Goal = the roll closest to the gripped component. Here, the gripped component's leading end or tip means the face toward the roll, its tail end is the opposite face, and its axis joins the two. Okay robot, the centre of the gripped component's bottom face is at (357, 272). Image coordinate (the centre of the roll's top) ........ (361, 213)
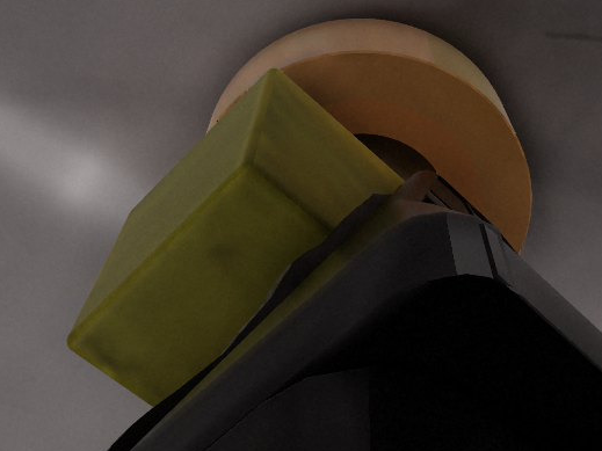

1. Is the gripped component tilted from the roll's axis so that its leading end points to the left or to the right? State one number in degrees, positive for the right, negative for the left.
1
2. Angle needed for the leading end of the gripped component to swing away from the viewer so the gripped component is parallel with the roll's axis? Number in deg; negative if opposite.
-1
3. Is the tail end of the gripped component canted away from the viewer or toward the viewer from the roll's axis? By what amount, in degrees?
toward, 1°
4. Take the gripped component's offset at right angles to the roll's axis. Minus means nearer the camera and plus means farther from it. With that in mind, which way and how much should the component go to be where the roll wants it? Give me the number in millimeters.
-3 mm
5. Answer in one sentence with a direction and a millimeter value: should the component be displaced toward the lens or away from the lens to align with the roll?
It should be displaced 3 mm toward the lens.
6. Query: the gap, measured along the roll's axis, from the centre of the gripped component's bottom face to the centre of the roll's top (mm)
12 mm
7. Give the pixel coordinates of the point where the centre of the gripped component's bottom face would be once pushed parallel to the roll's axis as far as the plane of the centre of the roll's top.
(355, 230)
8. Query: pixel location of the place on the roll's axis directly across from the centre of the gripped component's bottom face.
(362, 255)
